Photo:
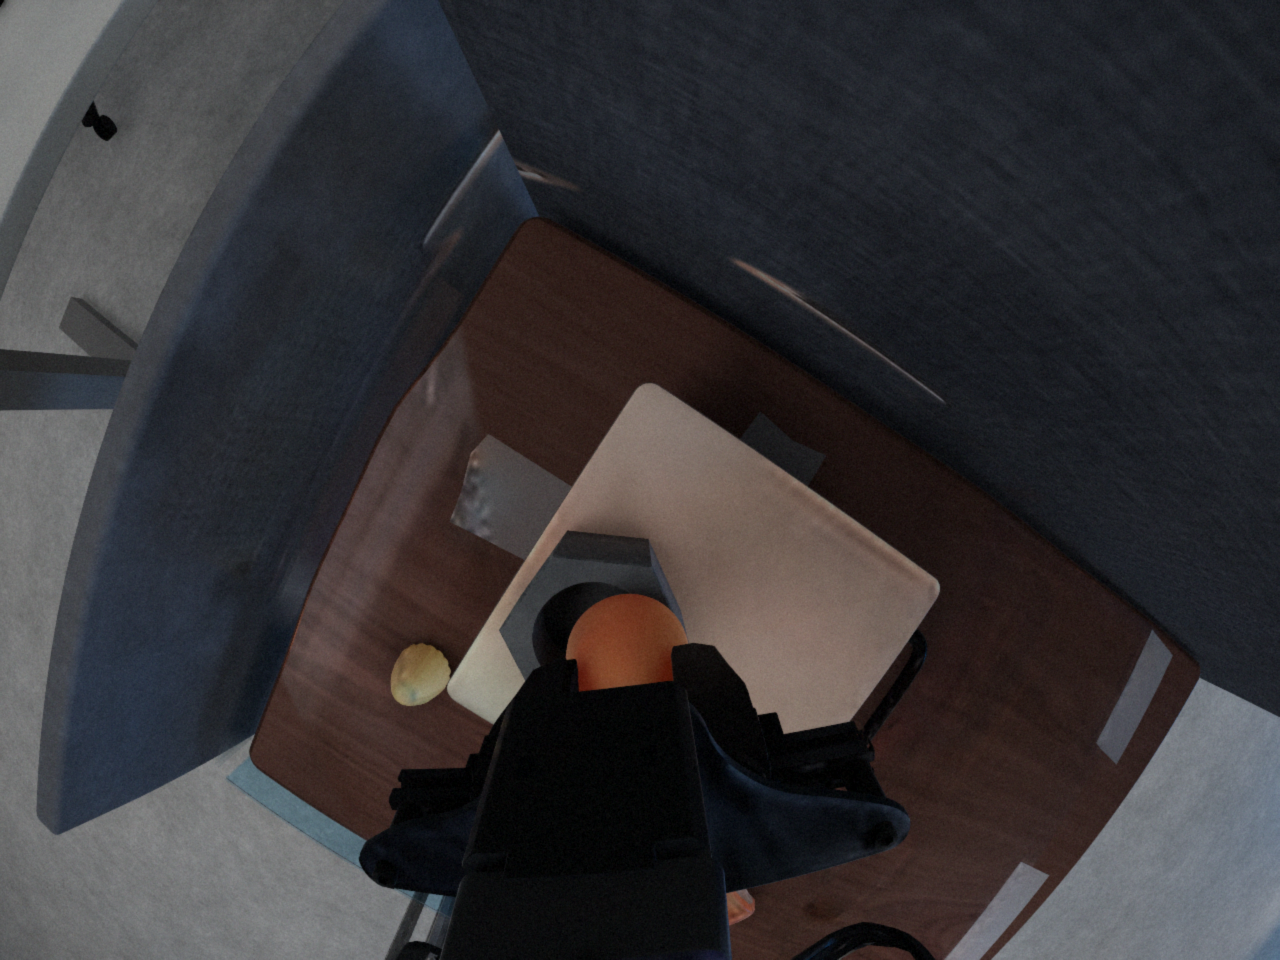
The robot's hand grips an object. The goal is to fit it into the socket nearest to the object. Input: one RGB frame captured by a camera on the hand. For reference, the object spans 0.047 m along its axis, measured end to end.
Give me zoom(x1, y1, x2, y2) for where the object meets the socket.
zoom(470, 460, 820, 810)
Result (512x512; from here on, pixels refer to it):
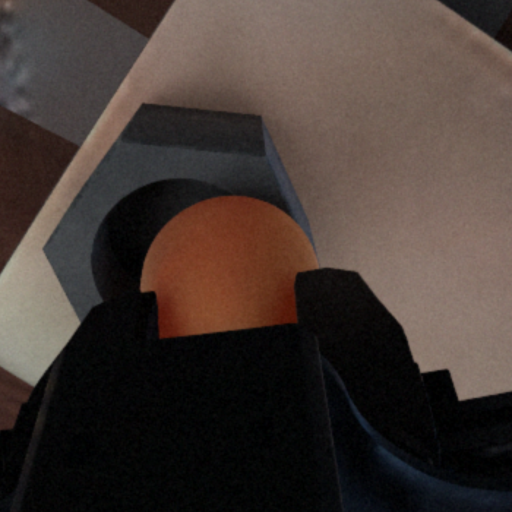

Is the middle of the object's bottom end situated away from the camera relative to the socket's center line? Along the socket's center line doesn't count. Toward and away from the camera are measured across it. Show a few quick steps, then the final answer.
Leading end at (232, 280), socket at (181, 266)
Gap along the axis ≈ 1.5 mm
Pushed straight in, it lands at (233, 277)
Its miss has a component of 6.0 px away from the camera
Scale that way ≈ 4.51 px/mm
Offset = 6.0 / 4.51 = 1.3 mm
=> Yes

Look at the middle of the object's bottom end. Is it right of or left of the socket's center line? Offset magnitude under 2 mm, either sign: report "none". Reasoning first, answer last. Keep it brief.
Leading end at (232, 280), socket at (181, 266)
Gap along the axis ≈ 1.5 mm
Pushed straight in, it lands at (233, 277)
Its miss has a component of 52.1 px right
Scale that way ≈ 4.85 px/mm
Offset = 52.1 / 4.85 = 10.7 mm
=> Right
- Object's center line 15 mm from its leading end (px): (232, 307)
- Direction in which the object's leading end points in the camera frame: [-0.01, -0.09, 1.00]
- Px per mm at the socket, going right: 4.9
